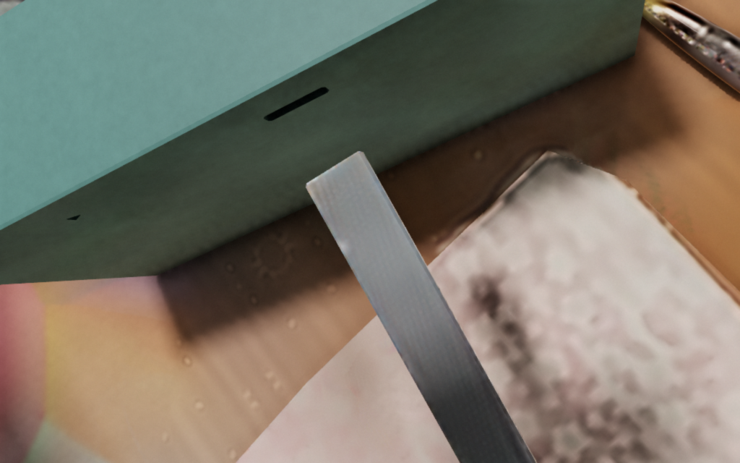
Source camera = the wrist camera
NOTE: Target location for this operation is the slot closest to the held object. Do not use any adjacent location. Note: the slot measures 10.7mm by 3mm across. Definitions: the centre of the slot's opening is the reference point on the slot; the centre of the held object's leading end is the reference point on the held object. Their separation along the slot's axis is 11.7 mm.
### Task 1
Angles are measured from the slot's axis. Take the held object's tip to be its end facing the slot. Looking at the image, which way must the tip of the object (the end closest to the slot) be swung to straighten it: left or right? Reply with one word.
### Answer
right
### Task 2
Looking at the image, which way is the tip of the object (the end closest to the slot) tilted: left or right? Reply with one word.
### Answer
left
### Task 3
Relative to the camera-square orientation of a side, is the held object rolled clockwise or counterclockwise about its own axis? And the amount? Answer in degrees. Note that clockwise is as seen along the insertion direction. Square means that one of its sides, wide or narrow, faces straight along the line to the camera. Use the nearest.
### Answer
15 deg counterclockwise
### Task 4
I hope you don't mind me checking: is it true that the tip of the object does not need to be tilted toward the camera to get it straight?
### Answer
Yes
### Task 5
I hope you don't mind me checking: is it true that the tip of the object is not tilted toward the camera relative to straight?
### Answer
No
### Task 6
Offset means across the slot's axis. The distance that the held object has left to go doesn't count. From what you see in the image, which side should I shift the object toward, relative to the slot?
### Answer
The left
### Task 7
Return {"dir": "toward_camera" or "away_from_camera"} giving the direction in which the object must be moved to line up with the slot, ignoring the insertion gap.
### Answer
{"dir": "away_from_camera"}
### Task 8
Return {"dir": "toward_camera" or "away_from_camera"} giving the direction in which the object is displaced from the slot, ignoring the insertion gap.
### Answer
{"dir": "toward_camera"}
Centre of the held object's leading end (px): (332, 167)
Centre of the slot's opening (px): (296, 104)
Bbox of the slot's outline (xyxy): [264, 87, 328, 121]
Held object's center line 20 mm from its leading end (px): (402, 291)
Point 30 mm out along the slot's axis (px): (368, 294)
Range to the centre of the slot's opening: 10.5 cm
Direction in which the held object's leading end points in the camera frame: [-0.49, -0.87, 0.00]
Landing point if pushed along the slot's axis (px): (304, 92)
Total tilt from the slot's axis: 11 deg
